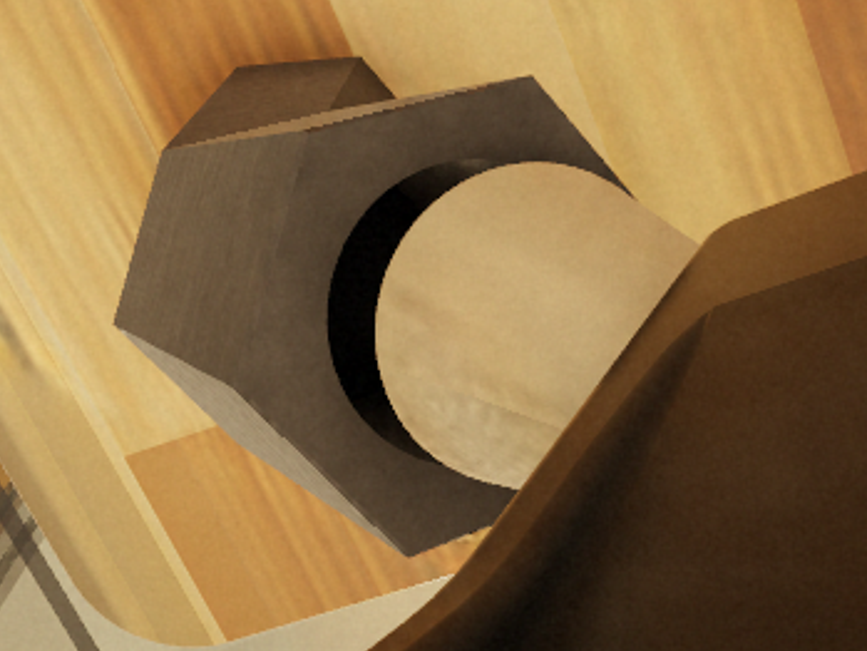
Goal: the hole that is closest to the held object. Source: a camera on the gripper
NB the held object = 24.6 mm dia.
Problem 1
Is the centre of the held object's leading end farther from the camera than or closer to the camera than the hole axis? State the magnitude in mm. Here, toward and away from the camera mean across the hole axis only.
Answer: 0.3 mm farther
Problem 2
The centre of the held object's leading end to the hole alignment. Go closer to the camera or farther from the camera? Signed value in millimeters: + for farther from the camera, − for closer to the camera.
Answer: -0.3
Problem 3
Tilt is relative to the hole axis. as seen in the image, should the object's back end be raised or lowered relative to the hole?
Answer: it should be raised.
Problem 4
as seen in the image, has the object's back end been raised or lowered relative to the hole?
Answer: it's been lowered.
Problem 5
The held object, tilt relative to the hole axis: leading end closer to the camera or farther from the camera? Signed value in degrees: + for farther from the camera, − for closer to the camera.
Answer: 4
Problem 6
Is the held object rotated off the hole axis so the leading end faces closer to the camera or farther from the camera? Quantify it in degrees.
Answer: 4° farther
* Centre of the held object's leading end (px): [529, 323]
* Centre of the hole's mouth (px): [474, 312]
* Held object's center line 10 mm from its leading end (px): [580, 346]
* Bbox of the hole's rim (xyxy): [326, 159, 607, 465]
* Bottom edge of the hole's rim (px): [444, 465]
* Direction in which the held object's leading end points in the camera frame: [-0.33, -0.09, 0.94]
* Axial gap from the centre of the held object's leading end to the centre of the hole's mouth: 9.8 mm
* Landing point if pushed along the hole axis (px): [477, 313]
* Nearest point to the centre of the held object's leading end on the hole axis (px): [526, 323]
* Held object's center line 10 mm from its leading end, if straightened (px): [593, 335]
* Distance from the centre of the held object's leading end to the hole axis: 0.3 mm
